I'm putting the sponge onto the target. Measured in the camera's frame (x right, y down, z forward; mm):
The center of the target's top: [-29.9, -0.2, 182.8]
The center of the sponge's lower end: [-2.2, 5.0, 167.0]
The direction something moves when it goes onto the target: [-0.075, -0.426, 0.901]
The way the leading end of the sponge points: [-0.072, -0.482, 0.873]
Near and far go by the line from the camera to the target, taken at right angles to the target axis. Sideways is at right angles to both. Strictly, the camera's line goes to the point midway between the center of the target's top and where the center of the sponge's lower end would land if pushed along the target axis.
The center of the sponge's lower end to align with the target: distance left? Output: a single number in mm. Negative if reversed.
26.2
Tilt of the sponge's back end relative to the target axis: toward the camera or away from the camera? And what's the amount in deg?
Away, 4 degrees
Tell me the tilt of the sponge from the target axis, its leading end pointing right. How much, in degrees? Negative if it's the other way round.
0
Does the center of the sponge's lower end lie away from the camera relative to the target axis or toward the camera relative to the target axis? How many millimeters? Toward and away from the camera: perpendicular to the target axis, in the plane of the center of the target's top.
Toward, 3.6 mm
